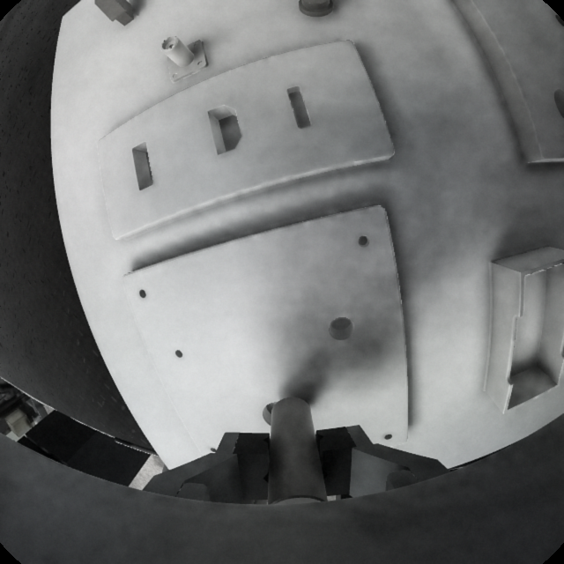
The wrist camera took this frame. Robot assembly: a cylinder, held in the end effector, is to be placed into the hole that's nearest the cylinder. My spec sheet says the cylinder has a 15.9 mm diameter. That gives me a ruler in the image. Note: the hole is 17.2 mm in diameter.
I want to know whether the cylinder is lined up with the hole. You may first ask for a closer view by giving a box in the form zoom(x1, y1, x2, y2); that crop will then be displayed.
zoom(180, 330, 410, 560)
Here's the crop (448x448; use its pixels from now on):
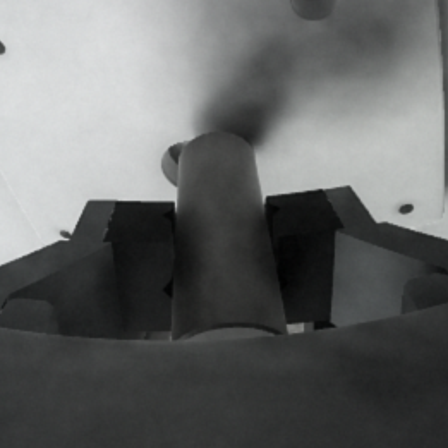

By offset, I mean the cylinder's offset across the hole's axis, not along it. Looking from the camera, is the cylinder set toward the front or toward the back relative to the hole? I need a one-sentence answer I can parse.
It is set toward the front.

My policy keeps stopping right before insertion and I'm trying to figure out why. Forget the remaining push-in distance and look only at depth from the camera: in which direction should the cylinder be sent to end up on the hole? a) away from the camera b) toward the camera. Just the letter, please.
a

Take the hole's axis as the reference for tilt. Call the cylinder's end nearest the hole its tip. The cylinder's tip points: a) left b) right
a

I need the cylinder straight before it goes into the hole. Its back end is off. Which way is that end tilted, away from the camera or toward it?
Toward the camera.

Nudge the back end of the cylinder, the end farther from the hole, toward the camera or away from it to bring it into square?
Away from it

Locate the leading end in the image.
[216, 161]

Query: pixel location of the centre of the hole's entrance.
[198, 169]

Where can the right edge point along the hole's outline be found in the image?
[236, 176]

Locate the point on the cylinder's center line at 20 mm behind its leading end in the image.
[221, 223]

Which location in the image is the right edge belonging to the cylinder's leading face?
[254, 165]

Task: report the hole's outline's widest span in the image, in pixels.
76

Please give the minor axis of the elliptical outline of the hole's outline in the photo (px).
53

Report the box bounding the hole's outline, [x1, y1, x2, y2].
[161, 140, 236, 194]

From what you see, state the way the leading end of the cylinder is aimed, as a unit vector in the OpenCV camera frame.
[-0.01, -0.12, 0.99]

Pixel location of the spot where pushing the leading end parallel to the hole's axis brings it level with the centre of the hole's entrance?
[220, 145]
